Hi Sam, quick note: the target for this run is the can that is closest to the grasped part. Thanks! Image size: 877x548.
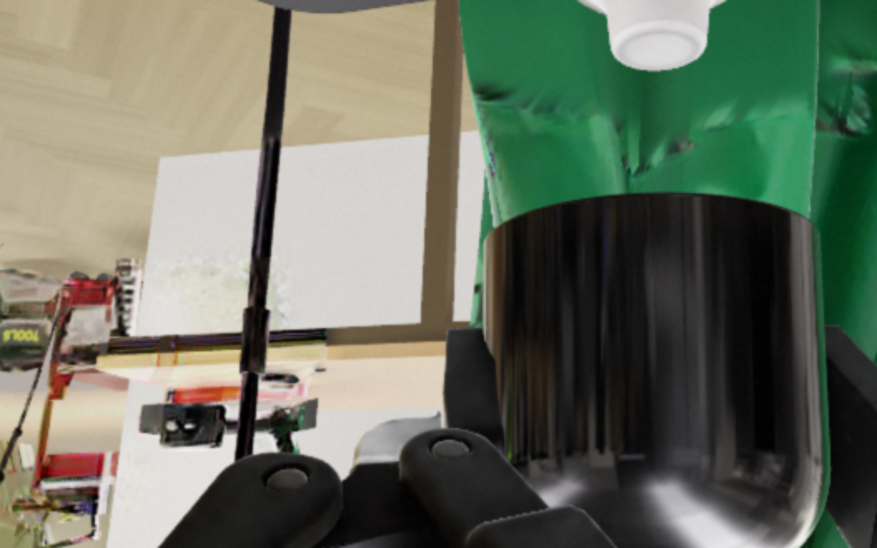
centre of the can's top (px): (658, 50)
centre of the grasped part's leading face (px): (648, 246)
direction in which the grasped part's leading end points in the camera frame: [0.02, -0.97, 0.25]
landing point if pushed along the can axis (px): (645, 69)
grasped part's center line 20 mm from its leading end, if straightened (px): (649, 368)
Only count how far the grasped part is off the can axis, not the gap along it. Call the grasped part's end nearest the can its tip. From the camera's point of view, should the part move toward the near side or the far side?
Toward the near side.
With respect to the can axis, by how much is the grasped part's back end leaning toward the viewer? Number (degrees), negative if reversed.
-1
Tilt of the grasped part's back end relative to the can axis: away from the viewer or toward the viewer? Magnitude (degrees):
1° away
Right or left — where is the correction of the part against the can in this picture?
Right
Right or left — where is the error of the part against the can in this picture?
Left
